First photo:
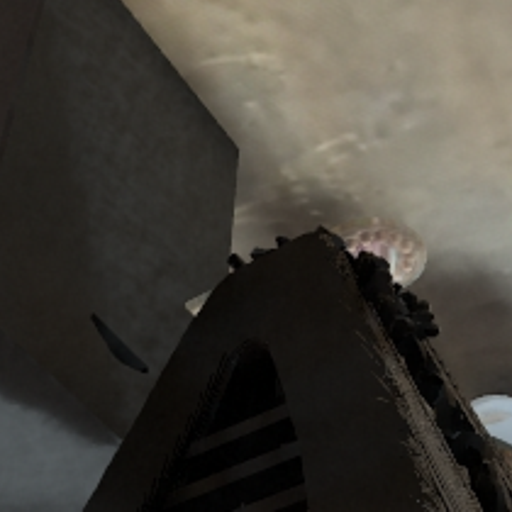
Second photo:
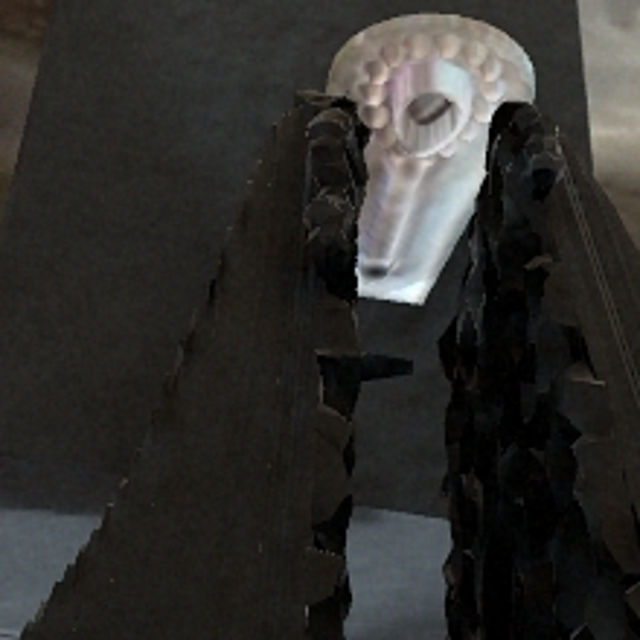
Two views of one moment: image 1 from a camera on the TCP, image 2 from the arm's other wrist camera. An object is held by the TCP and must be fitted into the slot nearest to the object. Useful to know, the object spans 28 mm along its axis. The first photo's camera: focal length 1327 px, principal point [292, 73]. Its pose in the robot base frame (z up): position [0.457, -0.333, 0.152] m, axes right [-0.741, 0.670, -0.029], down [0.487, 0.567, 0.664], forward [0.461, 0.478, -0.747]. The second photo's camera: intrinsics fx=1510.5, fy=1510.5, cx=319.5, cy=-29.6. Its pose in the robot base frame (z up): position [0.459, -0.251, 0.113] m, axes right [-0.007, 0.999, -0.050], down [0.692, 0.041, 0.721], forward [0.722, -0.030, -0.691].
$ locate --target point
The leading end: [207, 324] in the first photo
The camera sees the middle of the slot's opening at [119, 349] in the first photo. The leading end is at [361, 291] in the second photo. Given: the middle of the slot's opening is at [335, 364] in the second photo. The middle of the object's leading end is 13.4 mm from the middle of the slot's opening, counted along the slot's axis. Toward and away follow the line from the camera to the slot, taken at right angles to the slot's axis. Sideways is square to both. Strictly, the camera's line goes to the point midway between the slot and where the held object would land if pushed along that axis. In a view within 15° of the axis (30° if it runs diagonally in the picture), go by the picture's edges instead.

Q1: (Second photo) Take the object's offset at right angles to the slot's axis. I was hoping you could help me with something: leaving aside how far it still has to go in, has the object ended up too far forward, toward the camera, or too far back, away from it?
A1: forward

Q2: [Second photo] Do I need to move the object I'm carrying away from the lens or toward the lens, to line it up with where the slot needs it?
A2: I need to move it away from the lens.

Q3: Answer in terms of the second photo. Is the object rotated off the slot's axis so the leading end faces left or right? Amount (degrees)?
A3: right, 4°

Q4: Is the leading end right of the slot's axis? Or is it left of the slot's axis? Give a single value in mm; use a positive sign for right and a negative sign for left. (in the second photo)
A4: -0.7

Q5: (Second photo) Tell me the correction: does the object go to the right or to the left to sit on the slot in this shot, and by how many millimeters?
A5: To the right, 0.7 millimeters

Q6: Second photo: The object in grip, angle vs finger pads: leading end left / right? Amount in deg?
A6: left, 3°
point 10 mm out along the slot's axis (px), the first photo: [190, 326]
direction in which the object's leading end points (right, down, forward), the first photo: [-0.84, 0.40, 0.38]
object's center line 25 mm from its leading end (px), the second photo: [442, 58]
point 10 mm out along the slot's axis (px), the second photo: [369, 297]
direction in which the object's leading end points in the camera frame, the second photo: [-0.16, 0.68, 0.71]
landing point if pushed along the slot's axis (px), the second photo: [315, 383]
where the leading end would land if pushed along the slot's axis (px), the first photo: [110, 355]

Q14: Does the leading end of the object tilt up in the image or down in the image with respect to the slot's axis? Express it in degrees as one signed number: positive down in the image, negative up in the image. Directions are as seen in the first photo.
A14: +3

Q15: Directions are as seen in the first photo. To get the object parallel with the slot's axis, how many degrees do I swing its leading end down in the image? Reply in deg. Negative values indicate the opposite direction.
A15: -3
